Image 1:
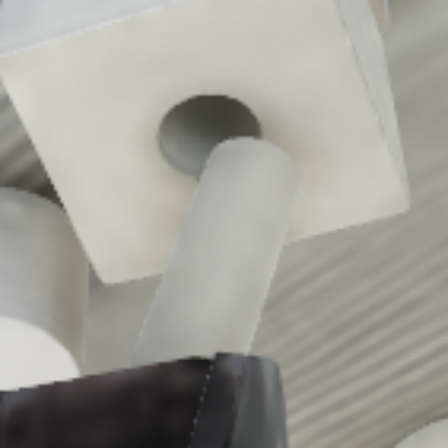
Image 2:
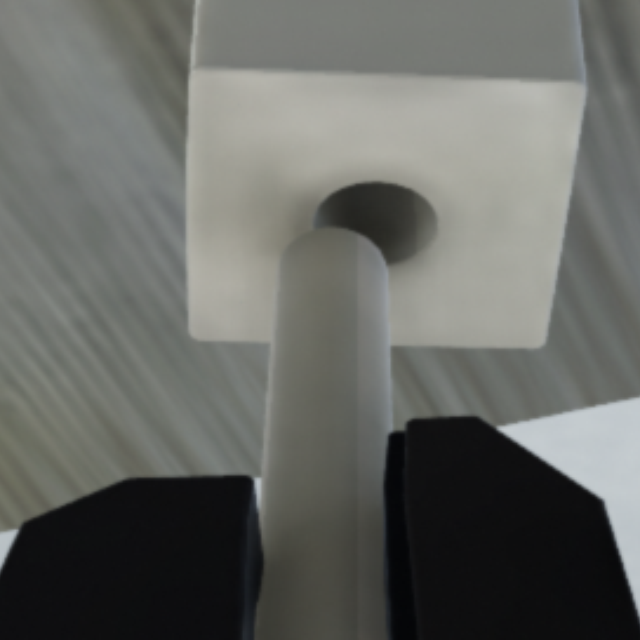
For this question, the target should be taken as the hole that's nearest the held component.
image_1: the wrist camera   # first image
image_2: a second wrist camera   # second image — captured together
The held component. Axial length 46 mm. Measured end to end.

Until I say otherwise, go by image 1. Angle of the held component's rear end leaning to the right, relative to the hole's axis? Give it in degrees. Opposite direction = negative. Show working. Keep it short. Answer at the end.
Leading end at (256, 170)
20 mm back along its center line: (194, 340)
If it were straight, that would be at (268, 328)
The difference has a component of 74.1 px to the left
At about 12.55 px/mm, that's 74.1 / 12.55 = 5.9 mm
Its rear end leans asin(5.9 / 20) = 17° that way, so its leading end points to the right
=> -17
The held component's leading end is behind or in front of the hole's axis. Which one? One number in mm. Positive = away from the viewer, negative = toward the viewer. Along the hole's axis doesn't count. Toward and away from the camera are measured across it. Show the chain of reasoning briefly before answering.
Image 1: leading end at (256, 170), hole at (209, 137)
Image 2: leading end at (331, 273), hole at (375, 225)
Let g be the gap along the axis, d the offset away from image 1's camera, and s the offset to the right in image 1
s ≈ 4.0 mm
In image 1 it looks 3.0 mm out along the axis: 0.61 g + 0.79 d - 0.02 s = 3.0
In image 2 it looks 3.6 mm out along the axis: 0.75 g - 0.23 d + 0.63 s = 3.6
Solving: g = 2.1 mm, d = 2.3 mm
=> 2.3
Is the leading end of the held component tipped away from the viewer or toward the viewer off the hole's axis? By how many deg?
toward, 6°
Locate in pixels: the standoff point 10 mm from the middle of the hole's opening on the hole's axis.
(212, 209)
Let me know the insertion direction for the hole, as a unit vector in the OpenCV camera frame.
[0.09, -0.56, 0.83]
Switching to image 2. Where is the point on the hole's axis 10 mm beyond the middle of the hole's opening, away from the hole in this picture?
(377, 329)
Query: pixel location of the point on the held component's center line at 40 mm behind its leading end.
(324, 629)
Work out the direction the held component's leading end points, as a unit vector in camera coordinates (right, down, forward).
[-0.01, -0.39, 0.92]
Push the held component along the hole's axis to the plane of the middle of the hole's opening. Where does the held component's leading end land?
(331, 252)
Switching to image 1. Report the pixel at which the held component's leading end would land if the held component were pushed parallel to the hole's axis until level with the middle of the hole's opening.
(254, 155)
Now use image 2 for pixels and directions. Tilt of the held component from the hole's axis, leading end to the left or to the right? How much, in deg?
0°
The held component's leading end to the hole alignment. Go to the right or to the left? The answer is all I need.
right
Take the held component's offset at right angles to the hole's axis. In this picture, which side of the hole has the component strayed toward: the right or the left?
It has strayed toward the left.
